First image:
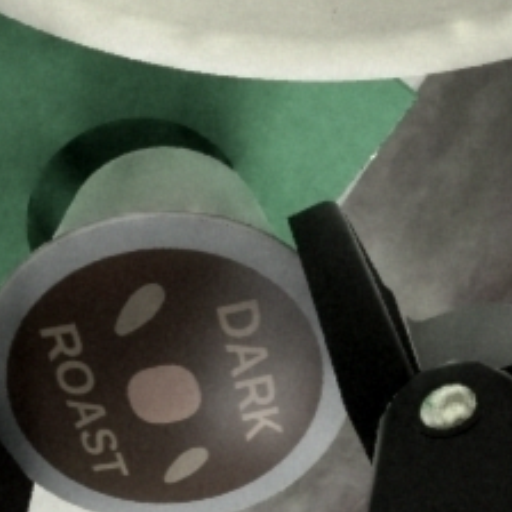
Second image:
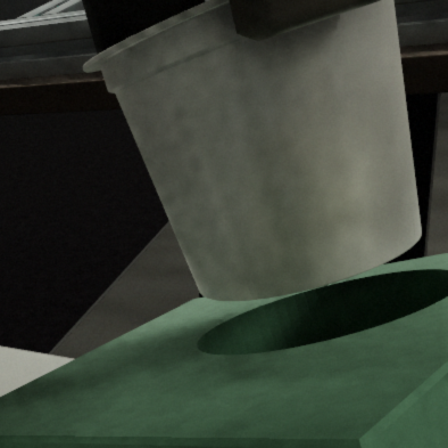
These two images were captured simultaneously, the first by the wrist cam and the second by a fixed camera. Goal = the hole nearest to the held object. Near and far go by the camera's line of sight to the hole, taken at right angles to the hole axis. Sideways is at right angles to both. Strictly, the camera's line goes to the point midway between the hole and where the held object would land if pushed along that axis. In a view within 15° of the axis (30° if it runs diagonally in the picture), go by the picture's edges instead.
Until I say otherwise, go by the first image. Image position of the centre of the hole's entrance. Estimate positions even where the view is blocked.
(137,225)
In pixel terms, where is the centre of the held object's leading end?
(164,242)
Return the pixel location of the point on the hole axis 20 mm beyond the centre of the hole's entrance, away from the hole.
(146,274)
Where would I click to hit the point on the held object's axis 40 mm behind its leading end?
(163,372)
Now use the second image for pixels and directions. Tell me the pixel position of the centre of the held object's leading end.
(304,261)
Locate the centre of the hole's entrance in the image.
(320,310)
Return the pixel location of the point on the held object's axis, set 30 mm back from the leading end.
(256,92)
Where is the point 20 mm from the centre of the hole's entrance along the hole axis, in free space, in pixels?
(286,197)
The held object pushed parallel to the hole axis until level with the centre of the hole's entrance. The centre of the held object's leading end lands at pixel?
(317,306)
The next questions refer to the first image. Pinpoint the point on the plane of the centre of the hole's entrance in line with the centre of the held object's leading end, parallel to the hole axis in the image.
(160,223)
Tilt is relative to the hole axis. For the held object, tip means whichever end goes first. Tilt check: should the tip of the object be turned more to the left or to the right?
left
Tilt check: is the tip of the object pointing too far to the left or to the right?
right
